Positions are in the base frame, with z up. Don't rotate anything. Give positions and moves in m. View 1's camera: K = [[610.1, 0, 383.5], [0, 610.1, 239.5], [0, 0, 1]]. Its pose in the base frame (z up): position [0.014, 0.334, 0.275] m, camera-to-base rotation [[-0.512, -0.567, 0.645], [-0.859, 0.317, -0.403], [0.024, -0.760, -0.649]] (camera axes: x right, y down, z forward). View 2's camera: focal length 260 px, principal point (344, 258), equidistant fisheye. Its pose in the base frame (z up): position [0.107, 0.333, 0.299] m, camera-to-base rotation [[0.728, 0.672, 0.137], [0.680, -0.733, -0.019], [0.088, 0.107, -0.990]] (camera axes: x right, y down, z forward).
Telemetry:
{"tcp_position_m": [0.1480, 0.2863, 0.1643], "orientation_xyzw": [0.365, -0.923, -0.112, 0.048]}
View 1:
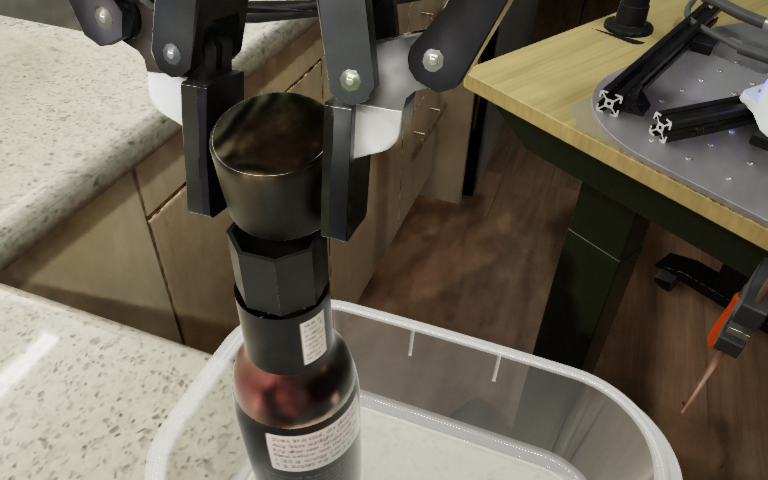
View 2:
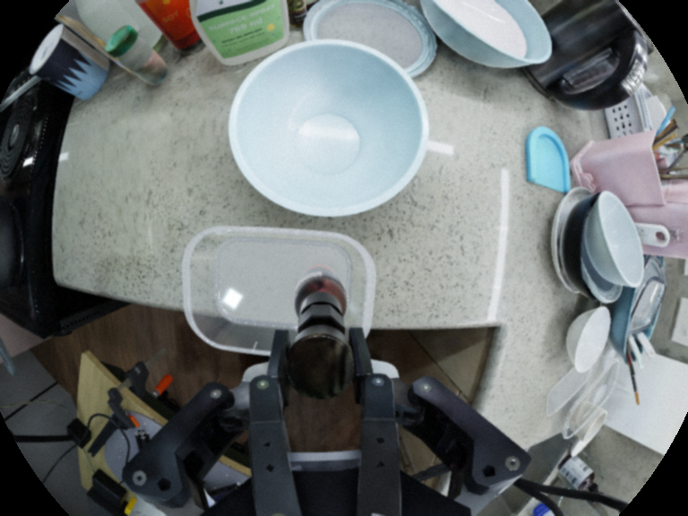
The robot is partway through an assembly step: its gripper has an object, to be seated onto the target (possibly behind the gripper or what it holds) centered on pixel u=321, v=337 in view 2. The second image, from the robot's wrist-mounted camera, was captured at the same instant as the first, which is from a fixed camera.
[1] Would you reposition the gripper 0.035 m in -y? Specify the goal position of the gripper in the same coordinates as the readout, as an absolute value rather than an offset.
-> [0.1480, 0.2513, 0.1643]
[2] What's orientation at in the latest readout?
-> [0.365, -0.923, -0.112, 0.048]
